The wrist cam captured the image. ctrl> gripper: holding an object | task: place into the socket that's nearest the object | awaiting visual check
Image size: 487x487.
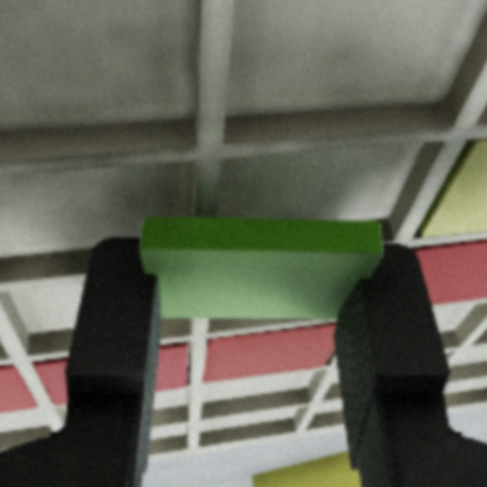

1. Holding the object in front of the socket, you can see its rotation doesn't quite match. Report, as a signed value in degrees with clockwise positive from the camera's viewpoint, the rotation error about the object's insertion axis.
-2 degrees
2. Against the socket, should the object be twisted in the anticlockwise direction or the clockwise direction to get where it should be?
clockwise
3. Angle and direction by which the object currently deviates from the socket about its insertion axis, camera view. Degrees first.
2° counterclockwise
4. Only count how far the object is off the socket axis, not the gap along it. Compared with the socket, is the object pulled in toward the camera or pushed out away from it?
Pulled in
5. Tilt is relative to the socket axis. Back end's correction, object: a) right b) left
a
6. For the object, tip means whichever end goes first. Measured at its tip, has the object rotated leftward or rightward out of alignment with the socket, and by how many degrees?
Rightward, 9°
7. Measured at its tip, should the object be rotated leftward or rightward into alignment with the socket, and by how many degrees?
Leftward, 9°
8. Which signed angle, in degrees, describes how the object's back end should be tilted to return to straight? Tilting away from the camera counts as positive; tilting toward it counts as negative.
-3°
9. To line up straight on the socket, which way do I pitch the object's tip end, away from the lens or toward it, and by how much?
Away from the lens, 3°
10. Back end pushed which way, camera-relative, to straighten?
Toward the camera.
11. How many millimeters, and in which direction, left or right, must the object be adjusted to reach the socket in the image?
8.9 mm, right
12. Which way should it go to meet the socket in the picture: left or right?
Right
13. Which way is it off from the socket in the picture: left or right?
Left
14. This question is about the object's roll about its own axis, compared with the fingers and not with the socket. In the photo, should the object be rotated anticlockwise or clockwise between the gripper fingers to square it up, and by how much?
It should be rotated 2° clockwise between the fingers.
